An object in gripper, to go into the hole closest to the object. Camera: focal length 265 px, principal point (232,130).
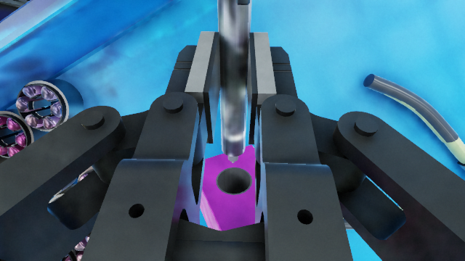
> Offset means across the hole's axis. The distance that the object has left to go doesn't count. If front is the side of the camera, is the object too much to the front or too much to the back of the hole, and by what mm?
Too much to the back, 7.8 mm.
